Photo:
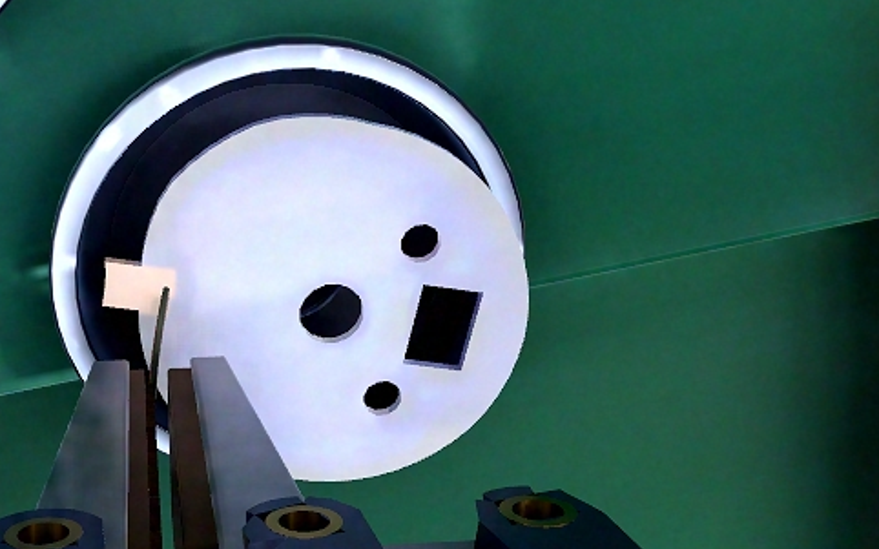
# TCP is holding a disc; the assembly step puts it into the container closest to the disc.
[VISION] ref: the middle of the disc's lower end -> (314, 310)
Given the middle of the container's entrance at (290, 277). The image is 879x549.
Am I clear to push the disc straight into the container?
No. Shift the disc 1.7 mm left and 4.2 mm closer to the camera. Then slide it straight in.

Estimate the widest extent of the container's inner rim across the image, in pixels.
424 px

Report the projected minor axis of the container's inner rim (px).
383 px

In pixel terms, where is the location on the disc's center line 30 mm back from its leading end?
(352, 417)

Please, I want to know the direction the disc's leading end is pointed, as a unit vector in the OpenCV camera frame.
[-0.07, -0.41, 0.91]

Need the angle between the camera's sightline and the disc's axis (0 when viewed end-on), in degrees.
26.1 degrees

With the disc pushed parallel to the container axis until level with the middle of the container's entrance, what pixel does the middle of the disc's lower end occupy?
(310, 298)

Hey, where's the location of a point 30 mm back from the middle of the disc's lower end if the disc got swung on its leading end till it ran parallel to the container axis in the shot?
(355, 420)
